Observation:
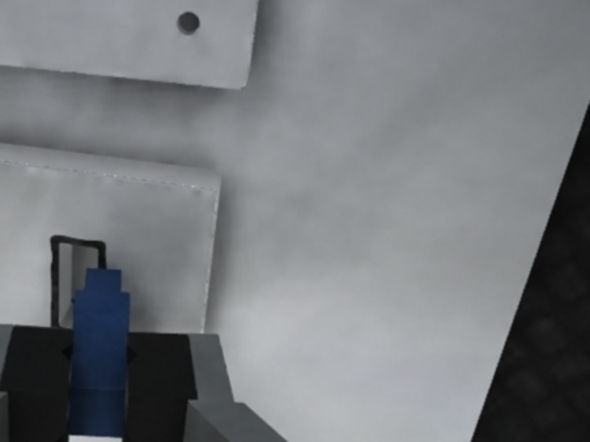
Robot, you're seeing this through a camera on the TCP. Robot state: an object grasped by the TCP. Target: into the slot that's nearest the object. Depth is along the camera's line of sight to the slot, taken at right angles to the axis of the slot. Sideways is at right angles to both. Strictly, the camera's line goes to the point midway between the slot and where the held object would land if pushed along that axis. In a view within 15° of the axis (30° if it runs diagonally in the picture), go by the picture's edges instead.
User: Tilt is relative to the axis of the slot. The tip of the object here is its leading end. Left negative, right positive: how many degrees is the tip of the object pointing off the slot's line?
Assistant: -12°
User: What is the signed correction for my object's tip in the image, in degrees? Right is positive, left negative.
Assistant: 12°
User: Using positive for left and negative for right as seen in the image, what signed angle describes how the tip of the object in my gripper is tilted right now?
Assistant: 12°
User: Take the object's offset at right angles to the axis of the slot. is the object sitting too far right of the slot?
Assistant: yes
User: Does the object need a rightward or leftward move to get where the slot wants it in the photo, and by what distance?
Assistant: Leftward, 5.6 mm
